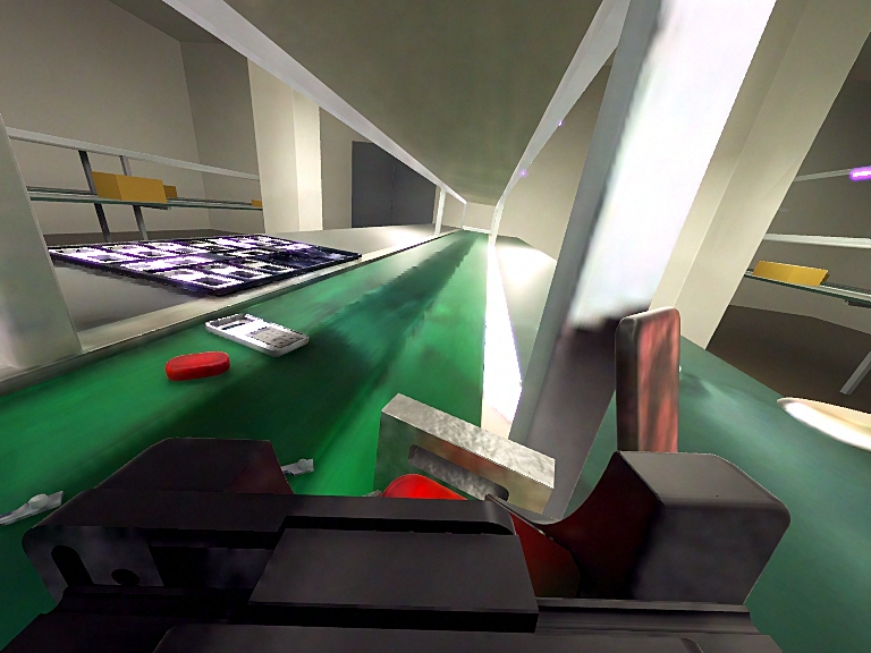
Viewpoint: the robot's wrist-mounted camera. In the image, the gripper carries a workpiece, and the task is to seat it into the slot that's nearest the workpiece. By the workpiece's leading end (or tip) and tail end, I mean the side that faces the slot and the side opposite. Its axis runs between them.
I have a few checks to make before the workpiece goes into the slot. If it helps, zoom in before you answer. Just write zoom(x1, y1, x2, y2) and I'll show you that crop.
zoom(370, 400, 570, 600)
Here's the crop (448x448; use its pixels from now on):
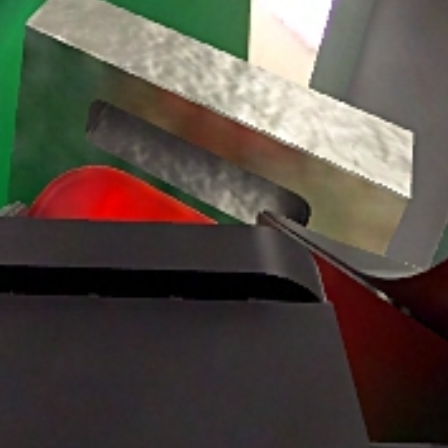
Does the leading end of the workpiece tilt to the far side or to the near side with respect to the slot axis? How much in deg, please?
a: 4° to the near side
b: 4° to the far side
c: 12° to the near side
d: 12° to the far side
c
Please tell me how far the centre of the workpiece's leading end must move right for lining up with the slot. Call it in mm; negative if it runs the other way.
0
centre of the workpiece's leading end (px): (173, 208)
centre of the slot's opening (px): (190, 169)
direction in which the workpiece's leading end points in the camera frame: [0.45, -0.47, 0.76]
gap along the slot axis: 12 mm
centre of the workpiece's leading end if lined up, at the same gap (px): (172, 209)
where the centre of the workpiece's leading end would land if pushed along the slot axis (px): (191, 168)
